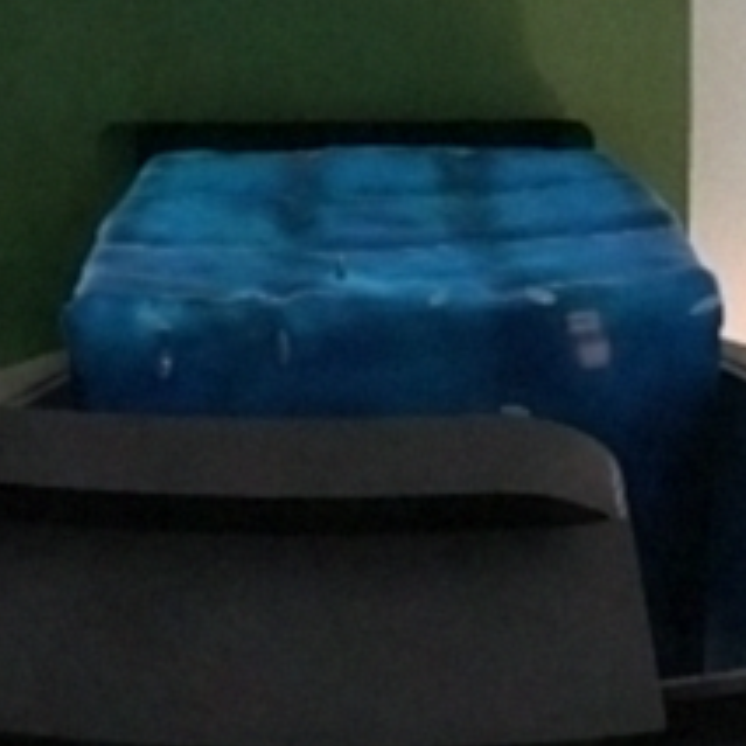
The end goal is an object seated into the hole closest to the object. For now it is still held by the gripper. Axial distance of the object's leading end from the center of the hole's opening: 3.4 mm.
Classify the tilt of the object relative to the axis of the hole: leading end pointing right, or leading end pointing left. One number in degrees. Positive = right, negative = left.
0
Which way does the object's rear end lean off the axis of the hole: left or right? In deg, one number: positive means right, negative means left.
0
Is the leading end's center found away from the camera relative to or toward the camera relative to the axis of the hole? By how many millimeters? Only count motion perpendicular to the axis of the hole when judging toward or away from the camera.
Toward, 0.1 mm
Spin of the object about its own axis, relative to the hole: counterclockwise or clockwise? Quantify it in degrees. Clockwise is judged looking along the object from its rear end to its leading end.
Counterclockwise, 1 degree
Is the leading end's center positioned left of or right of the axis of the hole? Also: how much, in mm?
Right, 5.1 mm
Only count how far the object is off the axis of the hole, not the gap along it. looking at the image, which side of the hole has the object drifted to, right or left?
right
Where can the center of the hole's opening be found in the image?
(345, 345)
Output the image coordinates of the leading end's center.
(383, 353)
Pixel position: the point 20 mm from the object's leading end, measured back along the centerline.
(386, 409)
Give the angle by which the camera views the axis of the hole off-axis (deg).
19 degrees
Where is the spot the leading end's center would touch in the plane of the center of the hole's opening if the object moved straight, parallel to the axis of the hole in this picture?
(383, 345)
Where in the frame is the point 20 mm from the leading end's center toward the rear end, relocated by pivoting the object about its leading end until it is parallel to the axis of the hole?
(385, 405)
